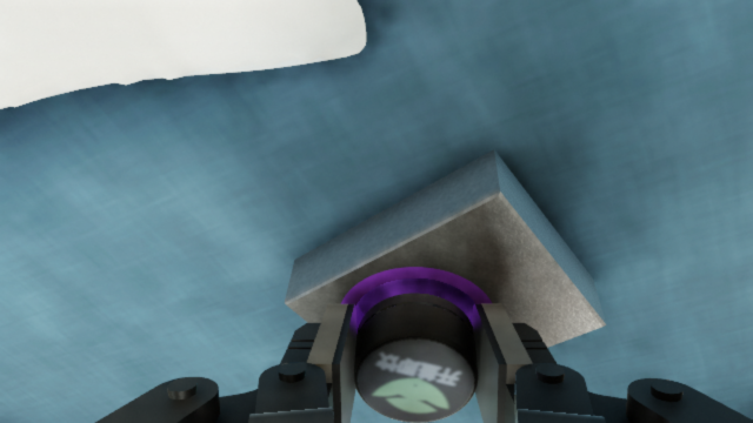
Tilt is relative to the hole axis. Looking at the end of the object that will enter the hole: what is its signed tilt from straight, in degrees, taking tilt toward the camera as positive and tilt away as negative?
-9°
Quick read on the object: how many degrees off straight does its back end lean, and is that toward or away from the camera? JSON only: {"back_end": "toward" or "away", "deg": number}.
{"back_end": "toward", "deg": 9}
